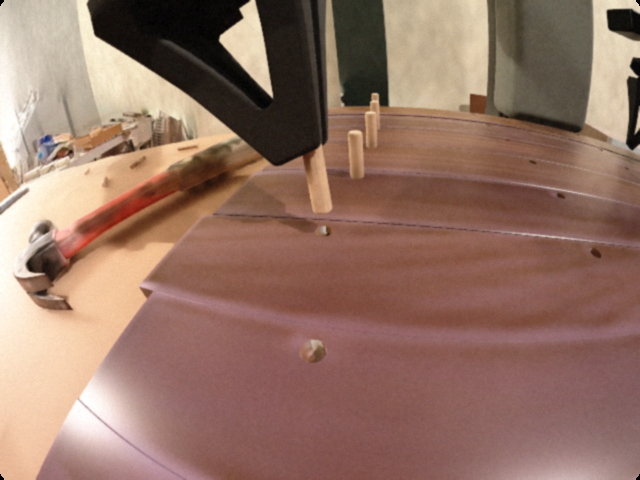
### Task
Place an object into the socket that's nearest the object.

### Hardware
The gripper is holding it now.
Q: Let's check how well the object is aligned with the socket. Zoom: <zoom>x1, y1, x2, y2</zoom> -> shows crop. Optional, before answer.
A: <zoom>260, 150, 390, 280</zoom>
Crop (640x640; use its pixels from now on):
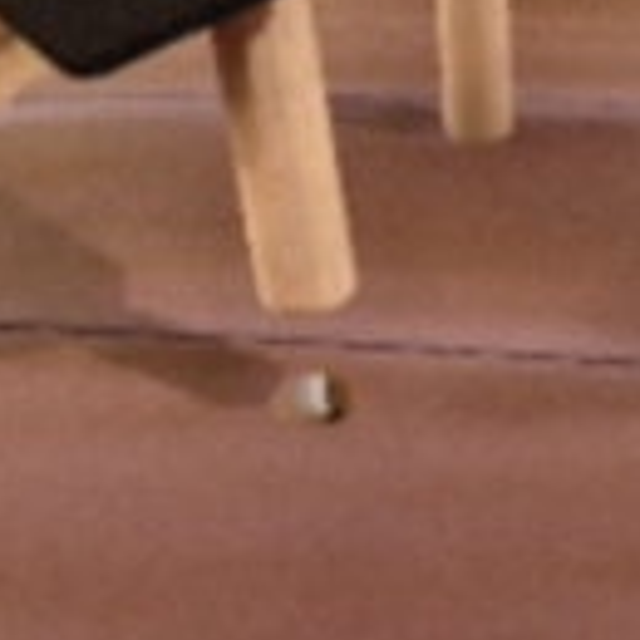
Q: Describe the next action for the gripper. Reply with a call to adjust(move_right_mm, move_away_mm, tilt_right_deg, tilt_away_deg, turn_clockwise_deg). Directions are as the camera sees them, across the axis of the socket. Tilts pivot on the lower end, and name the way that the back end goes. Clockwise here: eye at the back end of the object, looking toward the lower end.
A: adjust(-0.5, 0.4, 4, -13, 0)
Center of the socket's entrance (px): (313, 400)
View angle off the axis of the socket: 55°
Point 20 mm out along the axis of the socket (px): (279, 99)
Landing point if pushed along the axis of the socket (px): (321, 403)
